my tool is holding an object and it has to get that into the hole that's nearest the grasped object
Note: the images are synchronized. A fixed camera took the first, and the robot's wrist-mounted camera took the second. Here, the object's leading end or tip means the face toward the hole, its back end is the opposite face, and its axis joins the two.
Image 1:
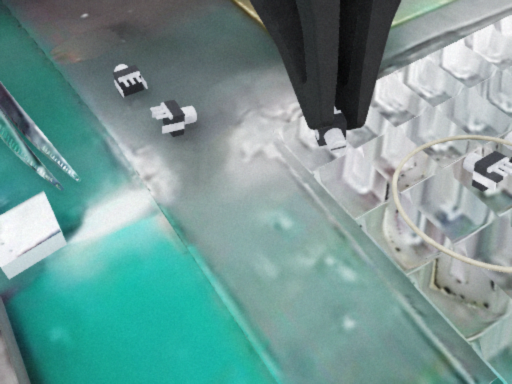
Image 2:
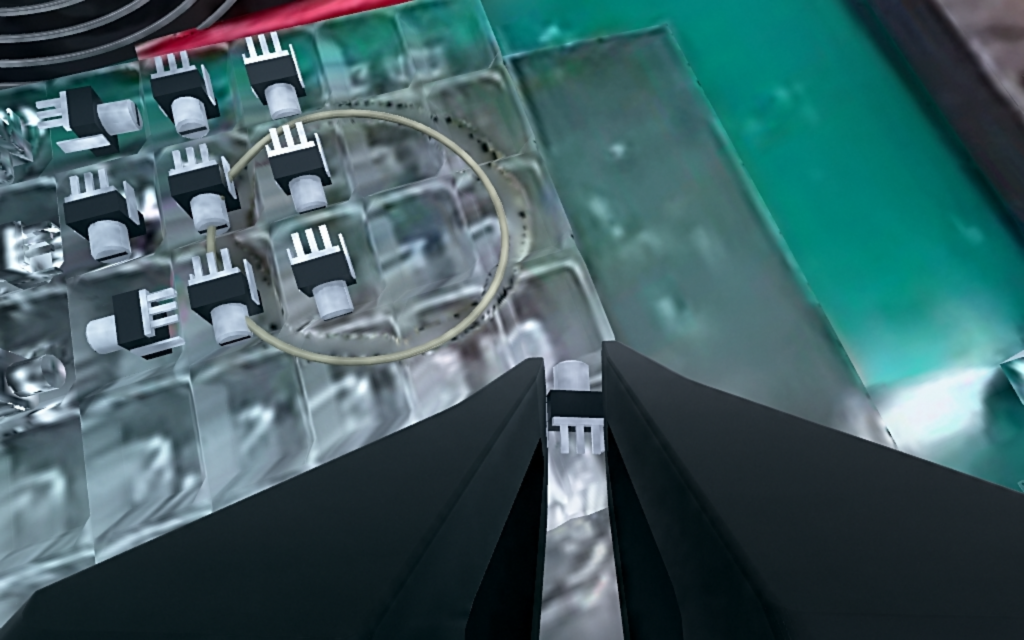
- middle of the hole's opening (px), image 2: (595, 432)
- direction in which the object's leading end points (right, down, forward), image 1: [0.08, 0.57, 0.82]
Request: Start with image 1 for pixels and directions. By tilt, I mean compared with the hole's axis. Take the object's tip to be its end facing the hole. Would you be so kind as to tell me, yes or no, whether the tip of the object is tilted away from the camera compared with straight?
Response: Yes
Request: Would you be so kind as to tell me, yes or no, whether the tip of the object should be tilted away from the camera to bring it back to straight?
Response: No
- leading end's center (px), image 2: (567, 419)
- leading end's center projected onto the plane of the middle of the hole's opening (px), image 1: (329, 141)
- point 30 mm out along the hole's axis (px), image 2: (636, 397)
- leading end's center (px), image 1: (330, 138)
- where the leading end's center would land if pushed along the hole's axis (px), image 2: (565, 420)
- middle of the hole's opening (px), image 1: (313, 140)
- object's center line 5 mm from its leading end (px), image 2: (573, 411)
